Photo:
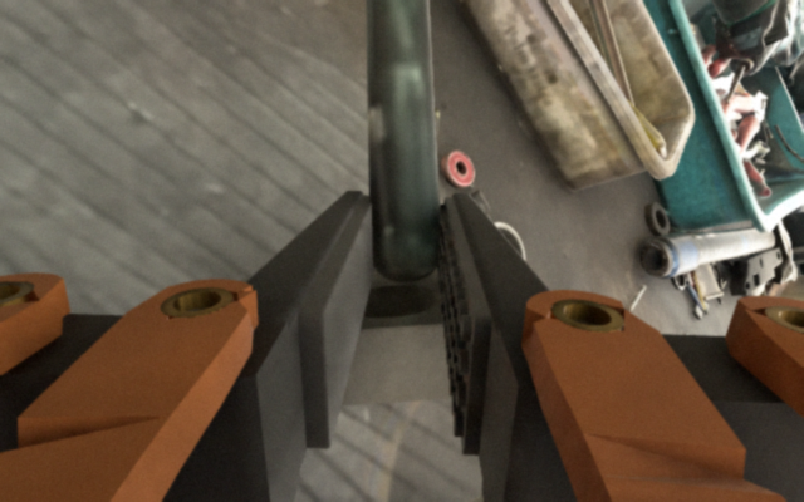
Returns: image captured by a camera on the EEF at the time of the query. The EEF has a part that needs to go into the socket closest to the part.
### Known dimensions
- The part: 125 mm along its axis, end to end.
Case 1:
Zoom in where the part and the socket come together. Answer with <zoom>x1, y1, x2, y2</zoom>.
<zoom>220, 70, 590, 440</zoom>
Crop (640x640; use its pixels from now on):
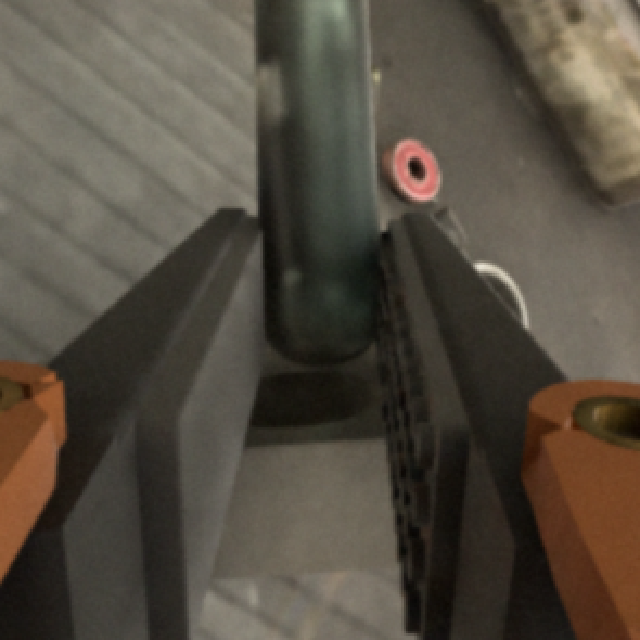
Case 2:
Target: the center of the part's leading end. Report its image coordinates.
(324, 363)
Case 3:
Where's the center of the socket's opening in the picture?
(296, 397)
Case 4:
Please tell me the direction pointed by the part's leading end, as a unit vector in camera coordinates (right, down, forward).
[0.06, 0.92, 0.38]
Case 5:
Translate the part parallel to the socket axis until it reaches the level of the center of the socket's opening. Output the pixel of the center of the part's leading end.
(324, 371)
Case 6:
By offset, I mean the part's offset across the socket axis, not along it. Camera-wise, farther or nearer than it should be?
Farther
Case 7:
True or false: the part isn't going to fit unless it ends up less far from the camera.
True
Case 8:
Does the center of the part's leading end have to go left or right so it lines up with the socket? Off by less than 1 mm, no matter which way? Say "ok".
Left
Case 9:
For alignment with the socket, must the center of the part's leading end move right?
No
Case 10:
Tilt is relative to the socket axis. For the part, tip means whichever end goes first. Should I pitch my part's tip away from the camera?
No.
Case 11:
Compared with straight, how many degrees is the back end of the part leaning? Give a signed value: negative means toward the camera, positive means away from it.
-3.3°
